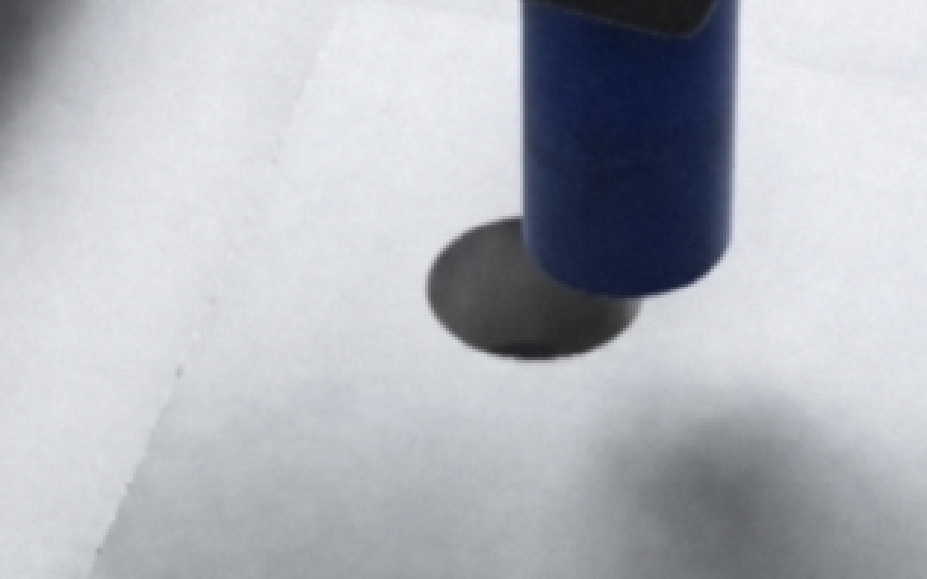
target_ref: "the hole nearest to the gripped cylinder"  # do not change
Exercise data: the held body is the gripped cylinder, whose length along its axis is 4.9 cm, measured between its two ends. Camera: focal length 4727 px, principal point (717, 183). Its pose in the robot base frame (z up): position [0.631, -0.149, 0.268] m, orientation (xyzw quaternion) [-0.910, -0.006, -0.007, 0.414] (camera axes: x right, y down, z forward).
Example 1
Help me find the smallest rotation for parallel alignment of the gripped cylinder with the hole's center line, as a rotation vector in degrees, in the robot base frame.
[1, 0, 0]

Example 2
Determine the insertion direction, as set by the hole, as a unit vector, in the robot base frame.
[0.00, 0.00, -1.00]

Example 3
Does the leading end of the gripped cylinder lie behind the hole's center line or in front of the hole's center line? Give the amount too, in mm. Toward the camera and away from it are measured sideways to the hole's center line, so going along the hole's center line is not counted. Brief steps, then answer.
Leading end at (627, 233), hole at (536, 285)
Gap along the axis ≈ 13.6 mm
Pushed straight in, it lands at (626, 366)
Its miss has a component of 81.1 px toward the viewer
Scale that way ≈ 8.84 px/mm
Offset = 81.1 / 8.84 = 9.2 mm
=> in front, 9.2 mm

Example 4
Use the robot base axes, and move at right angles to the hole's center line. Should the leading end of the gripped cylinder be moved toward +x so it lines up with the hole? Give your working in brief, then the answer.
Move to the right ≈ -6.9 mm, along [1.00, 0.03, 0.00]
Move away from the viewer ≈ 9.2 mm, along [-0.03, 1.00, 0.00]
x: -6.9 × 1.0 + 9.2 × -0.03 = -7.2 mm
=> no

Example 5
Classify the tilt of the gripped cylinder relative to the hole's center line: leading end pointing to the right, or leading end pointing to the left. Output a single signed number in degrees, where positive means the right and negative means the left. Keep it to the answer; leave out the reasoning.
0

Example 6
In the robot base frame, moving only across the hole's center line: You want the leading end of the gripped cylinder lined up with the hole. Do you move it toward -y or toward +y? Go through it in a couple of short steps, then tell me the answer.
Move to the right ≈ -6.9 mm, along [1.00, 0.03, 0.00]
Move away from the viewer ≈ 9.2 mm, along [-0.03, 1.00, 0.00]
y: -6.9 × 0.03 + 9.2 × 1.0 = 9.0 mm
=> +y

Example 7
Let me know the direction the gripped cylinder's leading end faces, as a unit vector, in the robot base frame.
[0.00, -0.02, -1.00]
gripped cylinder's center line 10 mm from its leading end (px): (628, 129)
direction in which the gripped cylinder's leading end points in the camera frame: [-0.02, 0.77, 0.64]
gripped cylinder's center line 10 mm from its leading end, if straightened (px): (628, 131)
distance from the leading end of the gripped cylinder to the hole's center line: 11.5 mm
